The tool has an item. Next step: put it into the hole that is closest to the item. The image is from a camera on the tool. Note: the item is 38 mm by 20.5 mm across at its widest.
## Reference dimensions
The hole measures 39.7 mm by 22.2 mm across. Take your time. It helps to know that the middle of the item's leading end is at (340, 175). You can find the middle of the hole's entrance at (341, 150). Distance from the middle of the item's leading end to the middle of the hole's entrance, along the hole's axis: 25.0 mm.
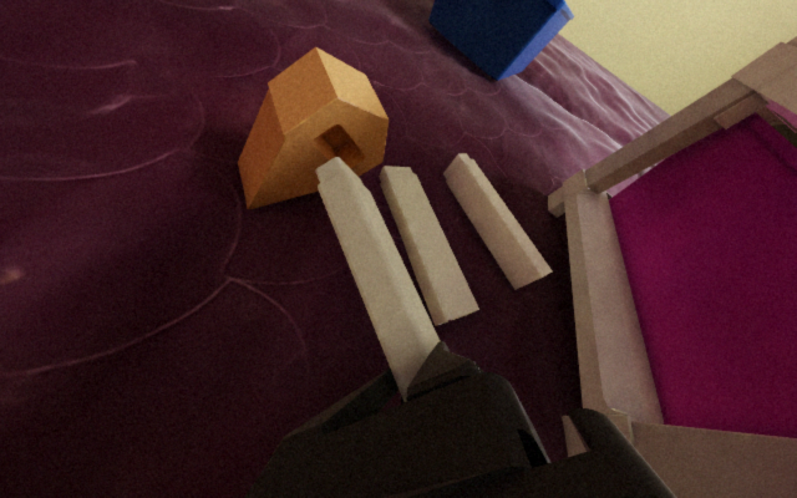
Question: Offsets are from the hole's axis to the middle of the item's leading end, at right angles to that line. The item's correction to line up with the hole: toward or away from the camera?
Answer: Away
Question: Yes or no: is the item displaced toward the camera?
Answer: Yes
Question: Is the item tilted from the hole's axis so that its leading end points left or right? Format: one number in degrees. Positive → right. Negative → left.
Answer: -2
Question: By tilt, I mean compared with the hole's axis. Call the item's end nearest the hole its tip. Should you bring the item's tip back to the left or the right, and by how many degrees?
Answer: The right, 2°
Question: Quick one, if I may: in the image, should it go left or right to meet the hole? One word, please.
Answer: right
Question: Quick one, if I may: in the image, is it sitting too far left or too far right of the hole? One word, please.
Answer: left
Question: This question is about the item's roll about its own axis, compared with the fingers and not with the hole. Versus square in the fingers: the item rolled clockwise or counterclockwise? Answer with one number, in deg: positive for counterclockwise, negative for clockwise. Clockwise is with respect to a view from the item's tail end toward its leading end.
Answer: -1
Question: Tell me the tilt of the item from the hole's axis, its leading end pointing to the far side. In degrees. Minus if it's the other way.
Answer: -4
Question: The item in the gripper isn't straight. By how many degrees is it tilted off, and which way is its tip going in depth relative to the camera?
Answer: 4°, tip toward the camera
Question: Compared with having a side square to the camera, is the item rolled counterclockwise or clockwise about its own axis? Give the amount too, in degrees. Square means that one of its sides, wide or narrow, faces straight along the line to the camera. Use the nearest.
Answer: Counterclockwise, 16 degrees
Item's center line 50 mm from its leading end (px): (370, 244)
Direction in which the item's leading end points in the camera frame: [-0.41, -0.87, 0.26]
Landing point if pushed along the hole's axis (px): (329, 147)
